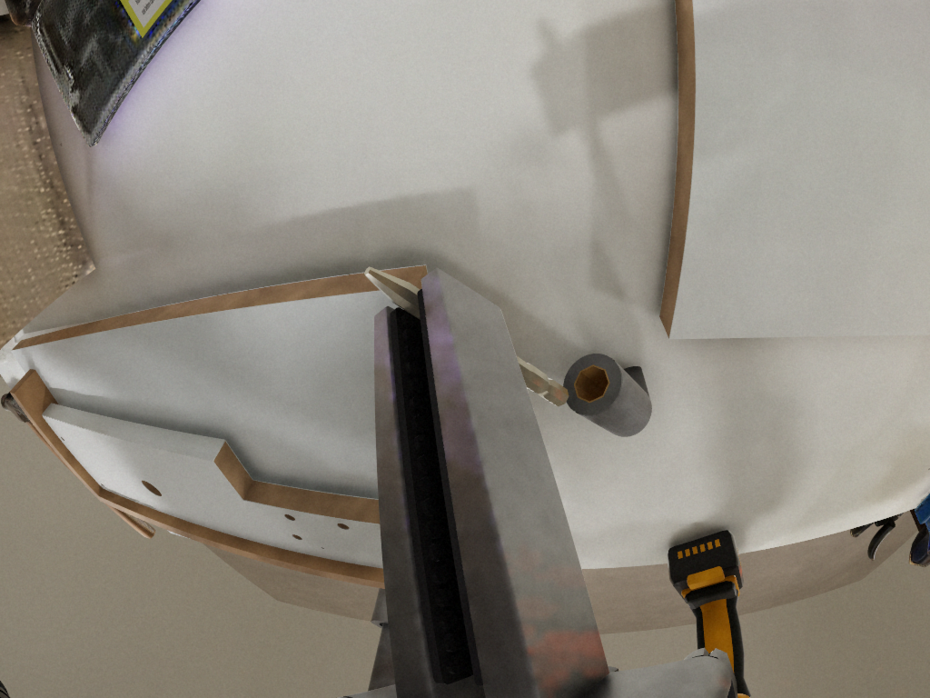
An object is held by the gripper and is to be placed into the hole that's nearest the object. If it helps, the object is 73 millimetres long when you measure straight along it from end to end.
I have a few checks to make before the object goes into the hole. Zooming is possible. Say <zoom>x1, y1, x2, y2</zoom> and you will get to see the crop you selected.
<zoom>510, 330, 670, 490</zoom>
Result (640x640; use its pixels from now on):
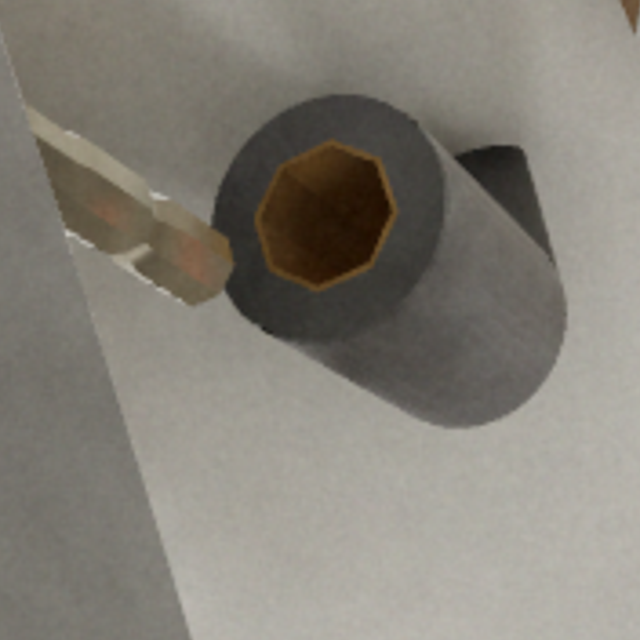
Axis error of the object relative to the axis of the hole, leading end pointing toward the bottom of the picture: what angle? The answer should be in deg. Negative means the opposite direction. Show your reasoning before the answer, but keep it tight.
Leading end at [198, 267]
10 mm back along its center line: [129, 222]
If it were straight, that would be at [136, 230]
The difference has a component of 9.9 px toward the top of the picture
At about 12.81 px/mm, that's 9.9 / 12.81 = 0.8 mm
Its back end leans asin(0.8 / 10) = 5° that way, so its leading end points toward the bottom of the picture
So: 5
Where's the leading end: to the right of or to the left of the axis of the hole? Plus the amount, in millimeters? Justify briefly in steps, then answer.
Leading end at [198, 267], hole at [324, 215]
Gap along the axis ≈ 13.1 mm
Pushed straight in, it lands at [269, 309]
Its miss has a component of 67.3 px left
Scale that way ≈ 11.17 px/mm
Offset = 67.3 / 11.17 = 6.0 mm
So: Left, 6.0 mm
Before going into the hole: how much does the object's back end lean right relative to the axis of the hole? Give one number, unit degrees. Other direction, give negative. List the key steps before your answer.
Leading end at [198, 267]
10 mm back along its center line: [129, 222]
If it were straight, that would be at [136, 230]
The difference has a component of 6.1 px left
At about 12.47 px/mm, that's 6.1 / 12.47 = 0.5 mm
Its back end leans asin(0.5 / 10) = 3° that way, so its leading end points right
So: -3
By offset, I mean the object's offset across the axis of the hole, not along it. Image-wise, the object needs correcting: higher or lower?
Higher
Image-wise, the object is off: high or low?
Low
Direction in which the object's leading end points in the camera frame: [0.67, 0.41, 0.62]
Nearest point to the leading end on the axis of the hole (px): [259, 165]
